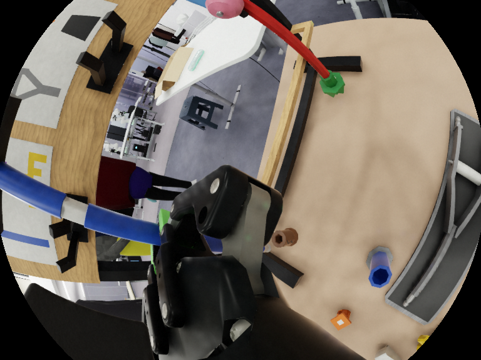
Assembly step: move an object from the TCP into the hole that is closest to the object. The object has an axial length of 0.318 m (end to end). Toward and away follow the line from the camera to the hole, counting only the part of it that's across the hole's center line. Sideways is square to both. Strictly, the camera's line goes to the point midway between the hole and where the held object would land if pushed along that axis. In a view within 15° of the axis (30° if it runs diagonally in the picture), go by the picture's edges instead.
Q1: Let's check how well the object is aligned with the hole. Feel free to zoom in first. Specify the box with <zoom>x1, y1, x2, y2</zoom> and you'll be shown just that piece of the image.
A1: <zoom>230, 200, 330, 300</zoom>
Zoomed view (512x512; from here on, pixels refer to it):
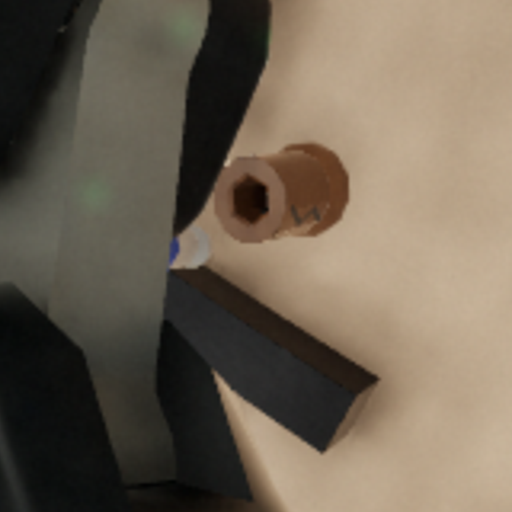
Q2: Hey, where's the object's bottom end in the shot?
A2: (201, 247)
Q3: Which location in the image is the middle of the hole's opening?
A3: (246, 199)
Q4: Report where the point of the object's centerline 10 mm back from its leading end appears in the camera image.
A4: (182, 246)
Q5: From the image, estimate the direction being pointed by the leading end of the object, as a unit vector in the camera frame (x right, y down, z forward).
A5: [0.65, 0.34, 0.68]
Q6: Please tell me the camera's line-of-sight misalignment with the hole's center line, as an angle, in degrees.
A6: 33
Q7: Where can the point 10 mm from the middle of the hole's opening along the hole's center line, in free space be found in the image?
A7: (229, 203)
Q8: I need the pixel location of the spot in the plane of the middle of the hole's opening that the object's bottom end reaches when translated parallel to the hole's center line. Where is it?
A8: (267, 228)
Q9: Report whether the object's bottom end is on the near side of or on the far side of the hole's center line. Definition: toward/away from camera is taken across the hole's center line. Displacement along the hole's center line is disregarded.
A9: near side
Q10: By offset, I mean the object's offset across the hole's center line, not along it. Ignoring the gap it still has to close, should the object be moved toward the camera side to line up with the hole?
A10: No
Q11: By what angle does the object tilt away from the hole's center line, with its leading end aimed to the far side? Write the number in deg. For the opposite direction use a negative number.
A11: 6
